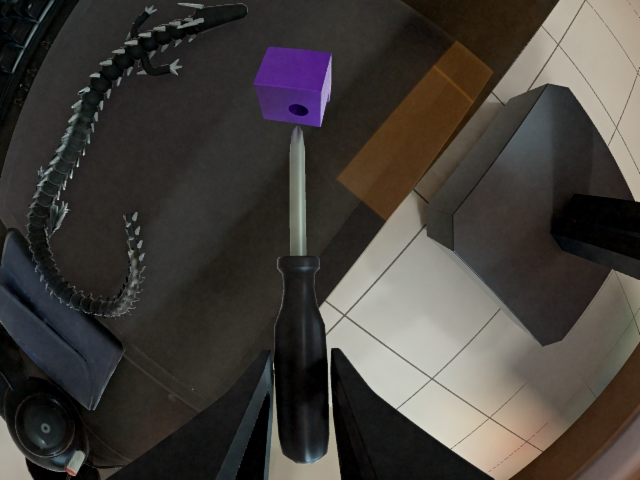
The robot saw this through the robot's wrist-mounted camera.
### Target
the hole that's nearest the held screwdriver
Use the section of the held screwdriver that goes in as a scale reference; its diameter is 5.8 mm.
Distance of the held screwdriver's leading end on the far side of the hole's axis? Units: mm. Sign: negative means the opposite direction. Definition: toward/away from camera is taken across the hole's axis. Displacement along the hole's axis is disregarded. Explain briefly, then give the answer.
Leading end at (297, 126), hole at (298, 110)
Gap along the axis ≈ 2.2 mm
Pushed straight in, it lands at (298, 121)
Its miss has a component of 11.3 px away from the camera
Scale that way ≈ 1.33 px/mm
Offset = 11.3 / 1.33 = 8.5 mm
=> 8.5
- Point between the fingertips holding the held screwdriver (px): (301, 361)
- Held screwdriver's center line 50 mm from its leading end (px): (298, 251)
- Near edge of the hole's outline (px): (299, 104)
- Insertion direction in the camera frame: [0.19, -0.97, 0.17]
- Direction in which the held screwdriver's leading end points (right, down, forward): [-0.03, -0.99, 0.15]
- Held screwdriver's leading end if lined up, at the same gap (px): (297, 114)
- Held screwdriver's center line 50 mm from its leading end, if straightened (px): (267, 248)
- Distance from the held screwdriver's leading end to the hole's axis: 8.6 mm
